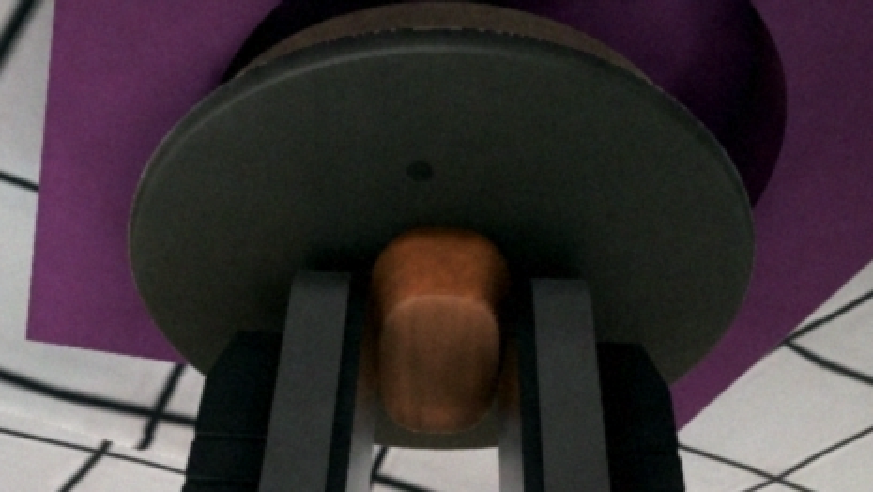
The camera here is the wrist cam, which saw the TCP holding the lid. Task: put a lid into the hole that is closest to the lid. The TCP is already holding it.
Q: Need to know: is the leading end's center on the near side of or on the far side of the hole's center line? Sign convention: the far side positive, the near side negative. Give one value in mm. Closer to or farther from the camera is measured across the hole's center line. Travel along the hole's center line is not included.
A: 0.4
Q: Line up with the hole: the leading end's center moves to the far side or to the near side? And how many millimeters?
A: 0.4 mm to the near side
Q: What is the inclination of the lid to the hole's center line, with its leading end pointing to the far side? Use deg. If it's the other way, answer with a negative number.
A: 1
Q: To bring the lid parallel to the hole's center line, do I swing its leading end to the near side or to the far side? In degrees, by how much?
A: 1 degree to the near side
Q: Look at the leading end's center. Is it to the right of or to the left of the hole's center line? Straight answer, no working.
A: Left
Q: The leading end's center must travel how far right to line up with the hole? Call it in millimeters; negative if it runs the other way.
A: 6.2
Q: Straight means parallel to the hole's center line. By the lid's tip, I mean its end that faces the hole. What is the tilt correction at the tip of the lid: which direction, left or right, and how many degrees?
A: Left, 5°
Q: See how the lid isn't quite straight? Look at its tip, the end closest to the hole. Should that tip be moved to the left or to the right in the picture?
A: Left
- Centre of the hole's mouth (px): (495, 182)
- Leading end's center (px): (441, 214)
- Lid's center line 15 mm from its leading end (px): (439, 326)
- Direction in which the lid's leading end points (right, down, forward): [0.02, -0.80, 0.60]
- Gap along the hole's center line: 3.3 mm
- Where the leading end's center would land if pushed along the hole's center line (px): (439, 192)
